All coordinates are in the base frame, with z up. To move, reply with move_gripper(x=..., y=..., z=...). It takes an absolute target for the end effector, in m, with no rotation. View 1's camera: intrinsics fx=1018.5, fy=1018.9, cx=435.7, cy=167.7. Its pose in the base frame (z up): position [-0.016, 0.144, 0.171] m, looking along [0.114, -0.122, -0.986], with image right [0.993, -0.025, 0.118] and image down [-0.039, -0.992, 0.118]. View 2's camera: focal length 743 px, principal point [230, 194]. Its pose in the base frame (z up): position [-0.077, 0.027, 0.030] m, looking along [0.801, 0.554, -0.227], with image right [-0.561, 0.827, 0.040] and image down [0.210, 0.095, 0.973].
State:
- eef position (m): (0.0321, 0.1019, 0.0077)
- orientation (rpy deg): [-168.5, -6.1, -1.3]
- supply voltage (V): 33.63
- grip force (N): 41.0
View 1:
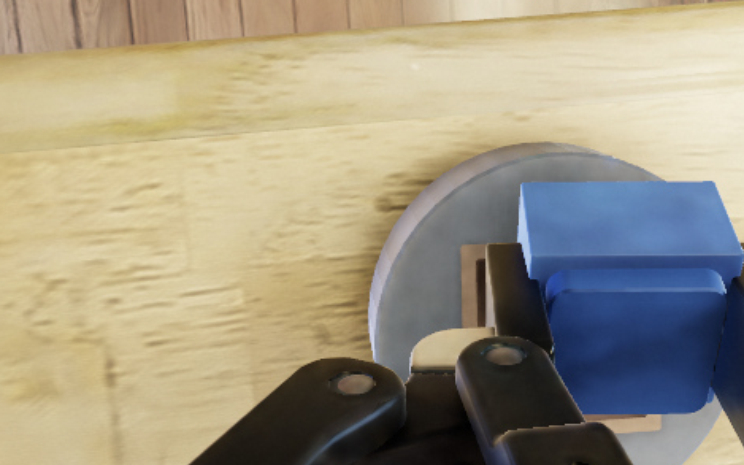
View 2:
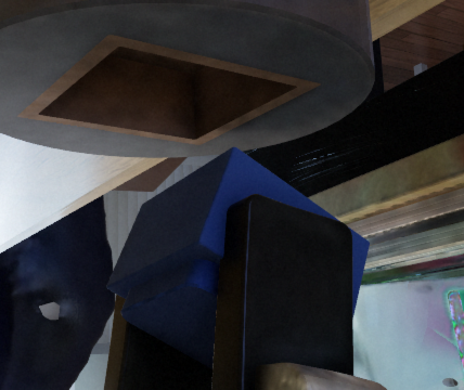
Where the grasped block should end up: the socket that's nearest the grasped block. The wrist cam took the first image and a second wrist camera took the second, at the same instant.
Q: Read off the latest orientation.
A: [-168.5, -6.1, -1.3]
